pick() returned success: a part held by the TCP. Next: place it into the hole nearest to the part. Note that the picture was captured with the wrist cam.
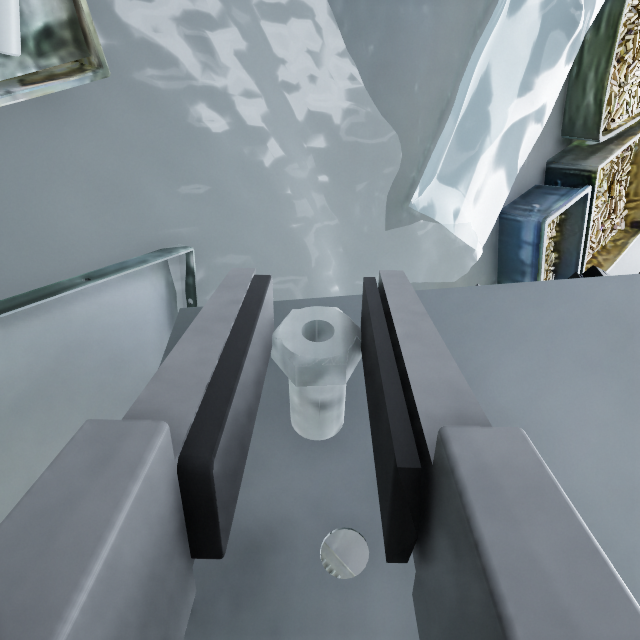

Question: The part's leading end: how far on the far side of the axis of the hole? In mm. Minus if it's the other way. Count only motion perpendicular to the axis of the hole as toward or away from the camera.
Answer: 14.8

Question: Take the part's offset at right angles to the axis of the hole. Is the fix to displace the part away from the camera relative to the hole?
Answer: No

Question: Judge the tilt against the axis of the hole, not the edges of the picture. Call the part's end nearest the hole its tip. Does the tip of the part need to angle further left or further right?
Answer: Further right

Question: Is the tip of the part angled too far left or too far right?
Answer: Too far left

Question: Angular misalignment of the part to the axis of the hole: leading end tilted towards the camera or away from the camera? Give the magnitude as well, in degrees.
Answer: Towards, 1°
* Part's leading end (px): (317,419)
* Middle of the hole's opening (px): (344,552)
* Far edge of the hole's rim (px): (339,527)
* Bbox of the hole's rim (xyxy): [320, 527, 369, 579]
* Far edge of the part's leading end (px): (313,399)
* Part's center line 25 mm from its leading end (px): (317,330)
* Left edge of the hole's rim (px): (320,557)
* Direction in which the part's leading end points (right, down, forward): [-0.01, 0.76, 0.65]
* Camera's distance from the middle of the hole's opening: 12.0 cm
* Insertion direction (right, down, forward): [0.11, 0.73, 0.68]
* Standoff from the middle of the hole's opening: 32.0 mm
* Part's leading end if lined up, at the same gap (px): (331,485)
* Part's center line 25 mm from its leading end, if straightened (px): (300,335)
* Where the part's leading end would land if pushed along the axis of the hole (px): (331,492)
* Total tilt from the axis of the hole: 7°
